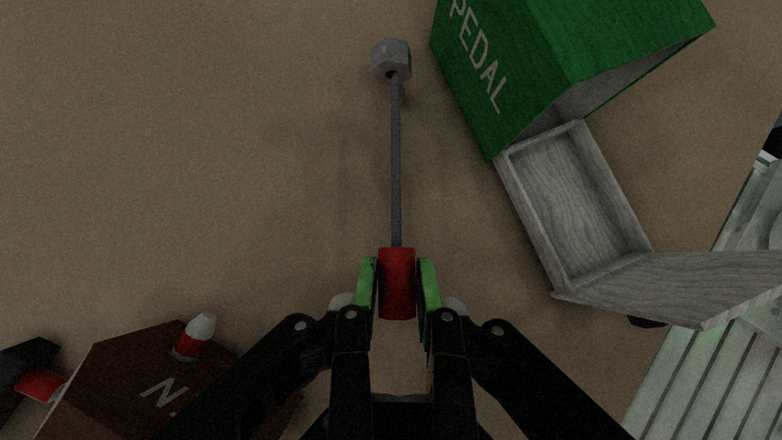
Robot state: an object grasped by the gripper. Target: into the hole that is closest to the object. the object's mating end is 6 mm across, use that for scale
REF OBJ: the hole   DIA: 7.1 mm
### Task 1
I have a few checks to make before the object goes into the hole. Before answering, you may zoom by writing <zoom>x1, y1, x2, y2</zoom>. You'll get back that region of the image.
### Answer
<zoom>340, 20, 440, 120</zoom>
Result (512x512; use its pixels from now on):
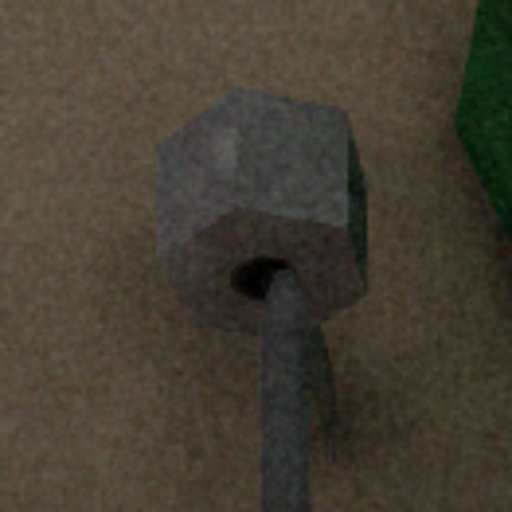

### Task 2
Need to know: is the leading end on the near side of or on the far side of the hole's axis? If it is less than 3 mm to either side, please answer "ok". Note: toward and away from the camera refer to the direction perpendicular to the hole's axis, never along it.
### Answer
Near side

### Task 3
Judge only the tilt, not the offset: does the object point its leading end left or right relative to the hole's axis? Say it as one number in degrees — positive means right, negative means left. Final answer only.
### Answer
0

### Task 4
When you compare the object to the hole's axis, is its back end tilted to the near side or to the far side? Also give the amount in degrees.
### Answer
0 degrees

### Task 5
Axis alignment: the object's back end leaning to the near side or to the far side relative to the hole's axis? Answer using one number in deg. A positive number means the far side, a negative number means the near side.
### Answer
0

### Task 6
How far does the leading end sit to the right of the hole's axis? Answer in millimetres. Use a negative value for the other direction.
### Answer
2

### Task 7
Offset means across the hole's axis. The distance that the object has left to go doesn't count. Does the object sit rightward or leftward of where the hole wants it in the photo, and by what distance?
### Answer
Rightward, 2 mm
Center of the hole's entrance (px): (264, 278)
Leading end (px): (283, 273)
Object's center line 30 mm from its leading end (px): (285, 508)
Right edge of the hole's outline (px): (293, 278)
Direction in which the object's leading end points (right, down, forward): [0.00, -0.99, 0.15]
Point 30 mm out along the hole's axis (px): (267, 507)
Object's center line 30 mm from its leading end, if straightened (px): (286, 509)
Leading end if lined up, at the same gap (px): (265, 301)
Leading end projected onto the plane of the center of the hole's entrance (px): (283, 250)
